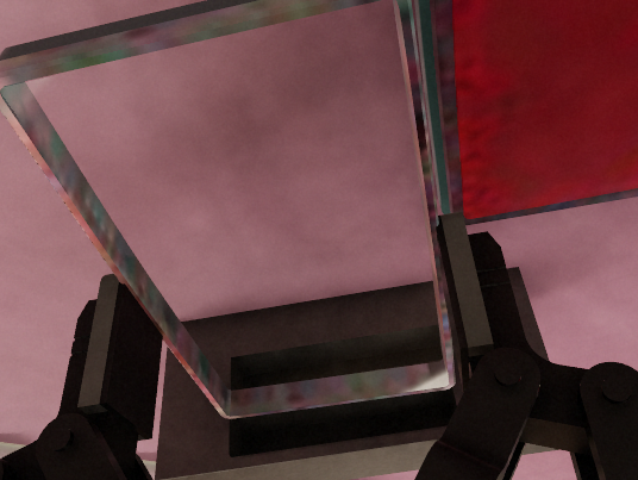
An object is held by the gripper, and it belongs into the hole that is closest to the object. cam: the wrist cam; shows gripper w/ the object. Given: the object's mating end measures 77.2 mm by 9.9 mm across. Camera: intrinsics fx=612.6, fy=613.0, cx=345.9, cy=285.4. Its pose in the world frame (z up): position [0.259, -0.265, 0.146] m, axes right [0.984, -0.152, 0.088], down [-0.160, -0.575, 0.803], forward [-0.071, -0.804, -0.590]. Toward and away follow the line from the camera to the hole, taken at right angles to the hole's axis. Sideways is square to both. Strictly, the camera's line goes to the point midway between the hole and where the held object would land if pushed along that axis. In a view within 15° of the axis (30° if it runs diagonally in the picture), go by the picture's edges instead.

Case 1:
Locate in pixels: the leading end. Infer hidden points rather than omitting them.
(336, 392)

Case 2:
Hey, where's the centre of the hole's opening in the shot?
(341, 420)

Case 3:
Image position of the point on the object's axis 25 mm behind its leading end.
(322, 349)

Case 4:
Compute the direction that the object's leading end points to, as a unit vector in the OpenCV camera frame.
[0.16, 0.64, 0.75]

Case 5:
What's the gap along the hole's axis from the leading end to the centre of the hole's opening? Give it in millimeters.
22 mm

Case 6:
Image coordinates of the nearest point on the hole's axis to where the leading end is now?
(330, 394)

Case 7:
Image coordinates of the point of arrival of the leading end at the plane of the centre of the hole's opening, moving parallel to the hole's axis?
(346, 419)

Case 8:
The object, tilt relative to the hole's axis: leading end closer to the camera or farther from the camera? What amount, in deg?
5 degrees closer

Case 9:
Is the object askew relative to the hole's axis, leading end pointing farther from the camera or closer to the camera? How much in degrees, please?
5 degrees closer

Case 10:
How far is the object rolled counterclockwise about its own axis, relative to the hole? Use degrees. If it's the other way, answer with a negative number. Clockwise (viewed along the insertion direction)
-1

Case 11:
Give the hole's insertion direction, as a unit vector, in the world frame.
[0.00, -1.00, 0.00]

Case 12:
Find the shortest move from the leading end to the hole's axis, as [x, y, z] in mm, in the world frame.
[-2.1, 0.0, 0.1]

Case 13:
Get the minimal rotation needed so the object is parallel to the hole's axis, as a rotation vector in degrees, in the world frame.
[5, 0, 0]

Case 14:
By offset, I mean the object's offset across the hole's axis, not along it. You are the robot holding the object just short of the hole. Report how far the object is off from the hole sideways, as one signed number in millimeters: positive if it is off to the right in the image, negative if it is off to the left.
+2 mm

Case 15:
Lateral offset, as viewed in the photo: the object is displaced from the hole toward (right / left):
Right
